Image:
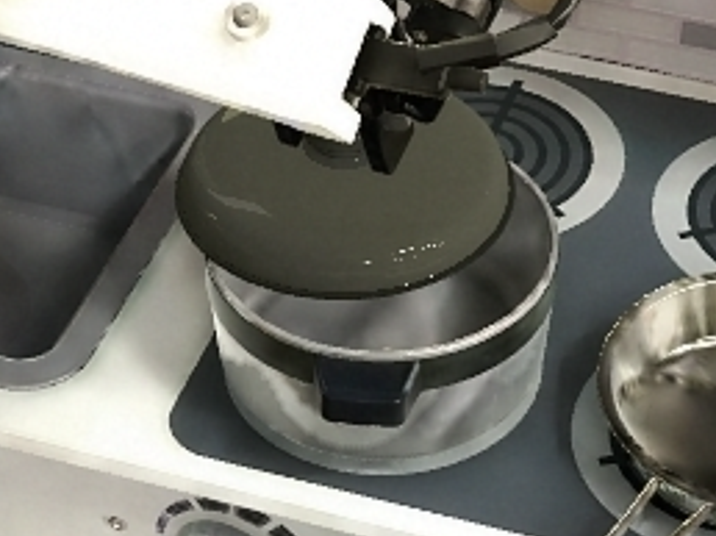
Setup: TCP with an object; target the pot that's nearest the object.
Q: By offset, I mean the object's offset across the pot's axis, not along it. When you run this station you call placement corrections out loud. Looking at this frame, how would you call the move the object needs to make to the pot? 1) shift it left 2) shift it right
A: 2
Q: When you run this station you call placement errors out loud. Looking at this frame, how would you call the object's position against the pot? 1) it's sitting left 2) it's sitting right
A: 1
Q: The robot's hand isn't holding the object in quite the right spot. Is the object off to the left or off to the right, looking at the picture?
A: It's off to the left.
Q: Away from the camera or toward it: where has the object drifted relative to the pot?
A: Away from it
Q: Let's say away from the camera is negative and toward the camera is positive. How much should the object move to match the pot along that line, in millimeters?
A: +20.9 mm
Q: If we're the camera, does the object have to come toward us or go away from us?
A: toward us
